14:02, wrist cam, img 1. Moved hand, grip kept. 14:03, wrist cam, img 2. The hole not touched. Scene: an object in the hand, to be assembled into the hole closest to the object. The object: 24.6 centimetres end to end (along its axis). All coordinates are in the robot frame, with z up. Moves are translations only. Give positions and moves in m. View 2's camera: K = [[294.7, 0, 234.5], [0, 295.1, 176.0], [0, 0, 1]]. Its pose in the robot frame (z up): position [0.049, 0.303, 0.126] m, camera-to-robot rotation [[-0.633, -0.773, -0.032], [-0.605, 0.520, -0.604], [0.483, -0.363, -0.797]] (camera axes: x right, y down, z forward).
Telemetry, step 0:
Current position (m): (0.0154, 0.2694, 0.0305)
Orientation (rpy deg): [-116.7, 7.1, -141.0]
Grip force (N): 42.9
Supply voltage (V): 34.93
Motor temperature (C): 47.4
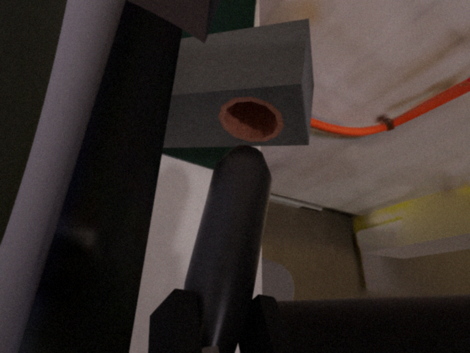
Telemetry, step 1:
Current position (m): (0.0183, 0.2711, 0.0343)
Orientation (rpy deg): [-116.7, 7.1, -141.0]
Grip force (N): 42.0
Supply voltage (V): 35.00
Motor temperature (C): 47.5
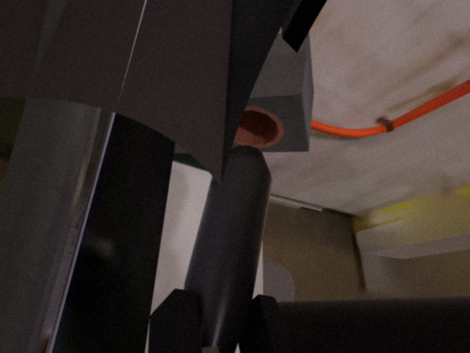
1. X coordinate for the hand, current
0.0183 m
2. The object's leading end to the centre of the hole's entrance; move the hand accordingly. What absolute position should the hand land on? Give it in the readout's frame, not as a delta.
(0.0262, 0.2525, 0.0278)
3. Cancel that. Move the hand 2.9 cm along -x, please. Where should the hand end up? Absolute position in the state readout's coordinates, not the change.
(-0.0107, 0.2711, 0.0343)
